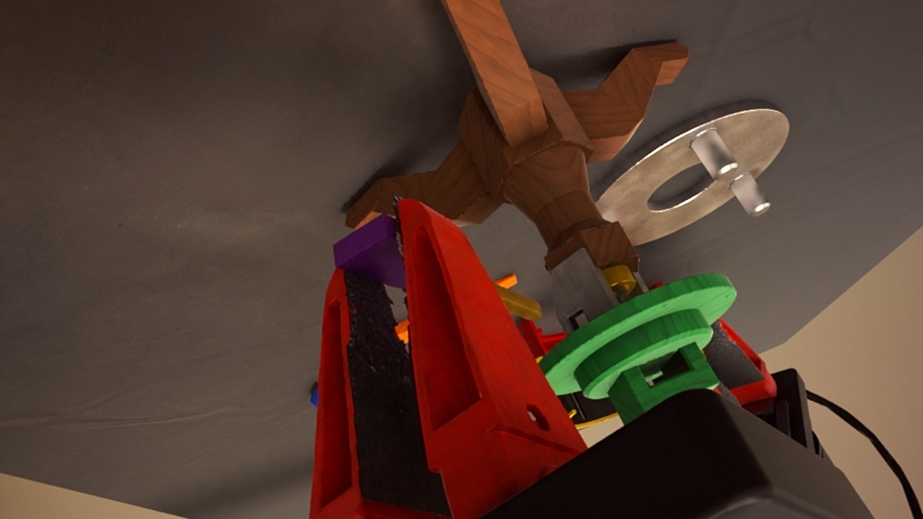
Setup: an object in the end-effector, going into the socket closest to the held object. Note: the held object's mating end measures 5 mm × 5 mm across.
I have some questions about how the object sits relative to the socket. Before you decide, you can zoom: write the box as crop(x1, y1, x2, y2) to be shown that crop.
crop(460, 220, 630, 390)
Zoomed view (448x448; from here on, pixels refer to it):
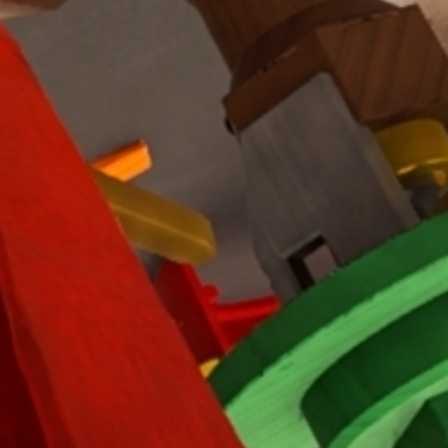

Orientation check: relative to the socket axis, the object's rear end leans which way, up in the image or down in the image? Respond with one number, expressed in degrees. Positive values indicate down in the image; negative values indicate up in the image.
-11

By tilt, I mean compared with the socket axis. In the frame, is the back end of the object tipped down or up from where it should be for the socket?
up

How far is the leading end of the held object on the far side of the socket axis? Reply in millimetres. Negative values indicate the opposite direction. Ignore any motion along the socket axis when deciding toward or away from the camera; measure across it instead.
-0.5

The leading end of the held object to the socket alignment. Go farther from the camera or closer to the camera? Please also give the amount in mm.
Farther, 0.5 mm

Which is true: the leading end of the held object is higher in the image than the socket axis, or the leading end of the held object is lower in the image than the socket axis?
Higher

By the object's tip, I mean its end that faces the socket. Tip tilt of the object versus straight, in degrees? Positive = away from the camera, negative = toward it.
+3°
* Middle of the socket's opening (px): [311, 266]
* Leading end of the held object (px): [204, 243]
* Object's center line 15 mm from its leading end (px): [130, 213]
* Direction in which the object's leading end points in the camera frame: [0.60, 0.27, 0.75]
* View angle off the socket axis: 32°
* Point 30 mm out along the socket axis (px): [166, 264]
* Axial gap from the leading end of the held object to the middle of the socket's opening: 23.6 mm
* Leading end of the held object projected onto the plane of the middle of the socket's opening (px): [315, 246]
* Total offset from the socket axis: 2.5 mm
